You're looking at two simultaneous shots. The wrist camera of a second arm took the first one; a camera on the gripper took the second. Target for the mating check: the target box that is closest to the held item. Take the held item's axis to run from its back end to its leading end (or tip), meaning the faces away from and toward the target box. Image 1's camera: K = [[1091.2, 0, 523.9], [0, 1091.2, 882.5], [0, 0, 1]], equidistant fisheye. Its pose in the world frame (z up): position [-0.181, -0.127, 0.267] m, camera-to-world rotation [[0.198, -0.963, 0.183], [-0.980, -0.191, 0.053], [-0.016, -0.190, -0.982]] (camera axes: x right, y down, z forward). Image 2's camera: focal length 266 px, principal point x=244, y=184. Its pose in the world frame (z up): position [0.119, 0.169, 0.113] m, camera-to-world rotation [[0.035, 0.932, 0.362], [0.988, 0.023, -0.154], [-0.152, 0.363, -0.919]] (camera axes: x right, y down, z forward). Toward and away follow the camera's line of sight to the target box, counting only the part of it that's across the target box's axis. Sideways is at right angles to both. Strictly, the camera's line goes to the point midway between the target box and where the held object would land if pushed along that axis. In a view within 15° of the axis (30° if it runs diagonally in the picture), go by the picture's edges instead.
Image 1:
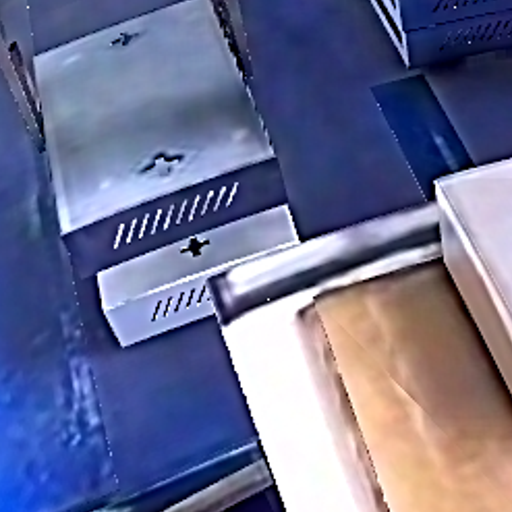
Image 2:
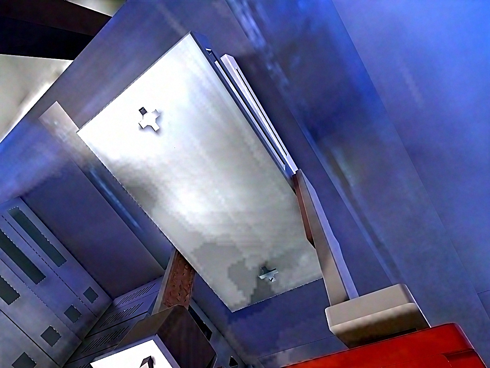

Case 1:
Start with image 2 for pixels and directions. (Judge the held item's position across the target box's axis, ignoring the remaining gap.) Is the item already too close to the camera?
Yes
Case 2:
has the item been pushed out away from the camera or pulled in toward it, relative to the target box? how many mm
pulled in toward the camera, 6 mm
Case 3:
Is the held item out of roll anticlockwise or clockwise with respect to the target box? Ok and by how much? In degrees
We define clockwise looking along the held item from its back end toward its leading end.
2° anticlockwise
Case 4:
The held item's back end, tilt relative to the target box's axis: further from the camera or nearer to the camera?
Further
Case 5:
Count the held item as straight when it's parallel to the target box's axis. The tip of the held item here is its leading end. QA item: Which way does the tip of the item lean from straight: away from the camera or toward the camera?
The tip leans 2° toward the camera.
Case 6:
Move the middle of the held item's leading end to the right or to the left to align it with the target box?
Right
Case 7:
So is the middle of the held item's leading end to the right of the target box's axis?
No
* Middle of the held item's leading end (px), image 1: x=155, y=141
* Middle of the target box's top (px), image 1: x=173, y=169
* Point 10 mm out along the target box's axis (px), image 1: x=168, y=155
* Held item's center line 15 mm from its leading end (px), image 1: x=147, y=117
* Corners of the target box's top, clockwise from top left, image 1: x=70, y=116, x=236, y=57, x=300, y=241, x=102, y=311
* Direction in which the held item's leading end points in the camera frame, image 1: [0.02, 0.23, 0.97]
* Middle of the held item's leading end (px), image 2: x=225, y=185
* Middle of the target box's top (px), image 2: x=234, y=181
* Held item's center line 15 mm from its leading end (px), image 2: x=220, y=194
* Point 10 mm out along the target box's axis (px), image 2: x=231, y=186
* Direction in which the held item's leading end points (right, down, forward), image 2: [0.14, -0.40, 0.90]
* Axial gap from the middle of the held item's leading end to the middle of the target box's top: 26 mm
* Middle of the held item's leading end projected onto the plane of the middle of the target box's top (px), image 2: x=232, y=173
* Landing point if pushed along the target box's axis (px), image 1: x=170, y=179
